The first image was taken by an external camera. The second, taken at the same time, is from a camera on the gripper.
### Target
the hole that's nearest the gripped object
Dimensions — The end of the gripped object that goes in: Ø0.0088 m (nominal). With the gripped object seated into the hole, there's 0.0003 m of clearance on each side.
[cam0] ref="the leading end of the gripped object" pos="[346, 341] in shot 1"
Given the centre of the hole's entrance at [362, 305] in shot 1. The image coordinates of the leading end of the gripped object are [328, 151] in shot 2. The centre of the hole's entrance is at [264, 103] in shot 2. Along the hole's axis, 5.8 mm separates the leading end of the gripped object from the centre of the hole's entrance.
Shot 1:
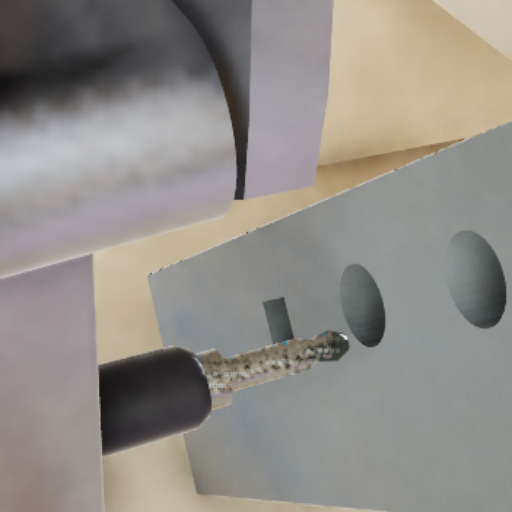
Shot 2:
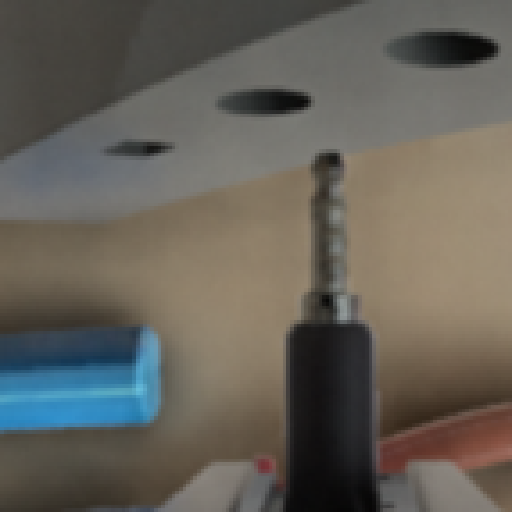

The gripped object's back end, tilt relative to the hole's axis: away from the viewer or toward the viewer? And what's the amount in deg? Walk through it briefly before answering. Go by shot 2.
If it were straight, the gripped object would be seen about 77° from end-on
It's seen about 81° from end-on
Its back end leans 81 - 77 = 4° away from the viewer, so its leading end points toward the viewer
=> Away, 4°
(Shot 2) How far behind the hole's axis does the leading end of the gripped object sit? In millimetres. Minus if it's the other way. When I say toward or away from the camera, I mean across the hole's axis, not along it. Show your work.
Shot 2: leading end at [328, 151], hole at [264, 103]
Shot 1: leading end at [346, 341], hole at [362, 305]
Let g be the gap along the axis, d the offset away from shot 2's camera, and s the offset to the right in shot 2
s ≈ 6.1 mm
In shot 2 it looks 5.0 mm out along the axis: 0.96 g + 0.28 d - 0.01 s = 5.0
In shot 1 it looks 3.4 mm across the axis (down is positive): 0.67 d + 0.74 s = 3.4
Solving: g = 5.8 mm, d = -1.7 mm
=> -1.7
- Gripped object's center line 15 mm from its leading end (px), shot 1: [216, 378]
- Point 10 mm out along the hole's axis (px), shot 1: [281, 323]
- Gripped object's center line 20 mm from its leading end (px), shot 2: [330, 350]
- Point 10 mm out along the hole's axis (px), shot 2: [265, 197]
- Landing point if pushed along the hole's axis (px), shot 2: [327, 96]
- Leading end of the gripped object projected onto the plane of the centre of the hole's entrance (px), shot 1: [393, 330]
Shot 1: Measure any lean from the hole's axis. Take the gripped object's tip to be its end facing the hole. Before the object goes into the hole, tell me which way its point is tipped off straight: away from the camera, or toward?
Toward
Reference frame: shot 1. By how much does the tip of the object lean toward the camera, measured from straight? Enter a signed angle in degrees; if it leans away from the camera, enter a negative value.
3°
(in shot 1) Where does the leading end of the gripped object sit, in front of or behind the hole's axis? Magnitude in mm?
In front, 5.4 mm
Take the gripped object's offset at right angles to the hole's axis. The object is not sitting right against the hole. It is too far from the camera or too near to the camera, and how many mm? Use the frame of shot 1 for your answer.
Too near to the camera, by 5.4 mm.
